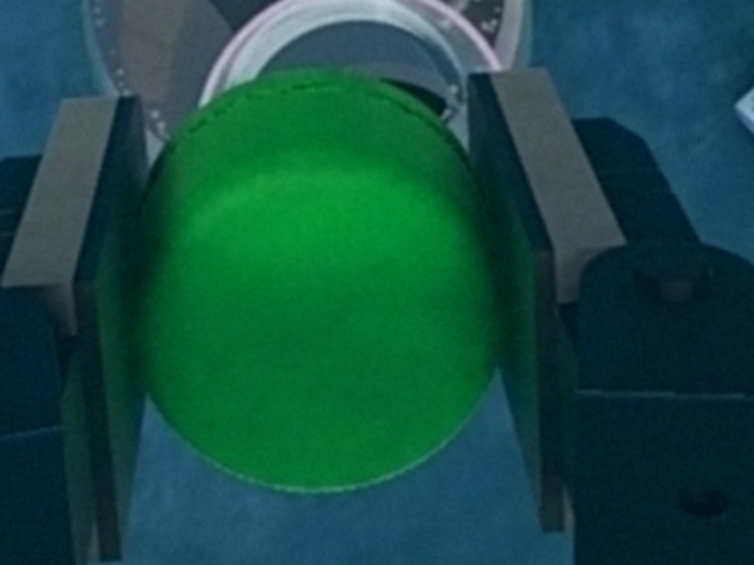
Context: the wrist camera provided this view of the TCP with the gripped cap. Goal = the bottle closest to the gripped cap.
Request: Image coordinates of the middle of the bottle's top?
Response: x=377, y=193

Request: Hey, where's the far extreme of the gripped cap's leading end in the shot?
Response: x=360, y=383

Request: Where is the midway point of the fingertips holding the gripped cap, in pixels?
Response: x=313, y=214

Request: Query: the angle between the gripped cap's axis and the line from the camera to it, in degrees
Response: 27°

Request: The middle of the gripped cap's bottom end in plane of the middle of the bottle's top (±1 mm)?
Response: No

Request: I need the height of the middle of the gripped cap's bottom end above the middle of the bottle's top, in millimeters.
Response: 9.0 mm

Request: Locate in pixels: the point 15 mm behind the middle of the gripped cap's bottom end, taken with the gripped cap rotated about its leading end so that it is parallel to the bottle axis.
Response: x=328, y=299

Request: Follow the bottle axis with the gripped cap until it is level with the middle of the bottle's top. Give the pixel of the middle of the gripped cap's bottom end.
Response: x=303, y=198

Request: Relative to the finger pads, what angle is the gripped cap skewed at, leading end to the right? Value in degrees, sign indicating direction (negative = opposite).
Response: -1

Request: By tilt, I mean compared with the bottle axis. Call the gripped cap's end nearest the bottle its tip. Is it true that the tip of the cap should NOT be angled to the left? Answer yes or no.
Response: no

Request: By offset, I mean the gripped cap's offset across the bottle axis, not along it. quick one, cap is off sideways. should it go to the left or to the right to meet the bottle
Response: to the right

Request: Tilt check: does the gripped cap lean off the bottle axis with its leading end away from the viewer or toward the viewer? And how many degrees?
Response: Toward, 6°

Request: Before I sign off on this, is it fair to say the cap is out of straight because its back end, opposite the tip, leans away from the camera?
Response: Yes
